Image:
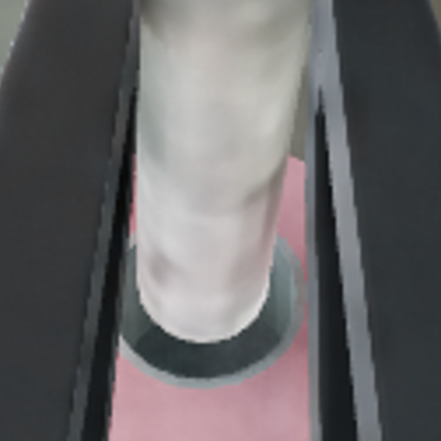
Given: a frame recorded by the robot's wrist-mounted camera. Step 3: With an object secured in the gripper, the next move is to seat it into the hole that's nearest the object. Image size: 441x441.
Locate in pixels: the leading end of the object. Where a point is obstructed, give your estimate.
(202, 284)

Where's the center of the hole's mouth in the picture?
(203, 295)

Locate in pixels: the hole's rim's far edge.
(198, 215)

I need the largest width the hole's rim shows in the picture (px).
184 px

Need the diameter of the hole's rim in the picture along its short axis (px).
161 px

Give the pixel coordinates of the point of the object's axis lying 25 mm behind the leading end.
(210, 189)

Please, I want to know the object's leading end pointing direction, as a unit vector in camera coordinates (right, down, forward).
[-0.07, 0.43, 0.90]

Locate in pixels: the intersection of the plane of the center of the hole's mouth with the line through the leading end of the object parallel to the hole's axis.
(203, 297)

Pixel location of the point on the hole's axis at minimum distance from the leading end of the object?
(202, 281)

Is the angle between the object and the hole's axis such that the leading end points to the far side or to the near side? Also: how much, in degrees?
Far side, 10 deg

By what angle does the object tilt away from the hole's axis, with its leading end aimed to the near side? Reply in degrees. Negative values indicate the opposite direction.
-10

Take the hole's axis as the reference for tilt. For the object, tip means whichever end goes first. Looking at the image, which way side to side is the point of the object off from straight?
Left

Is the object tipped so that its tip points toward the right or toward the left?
Its tip points toward the left.
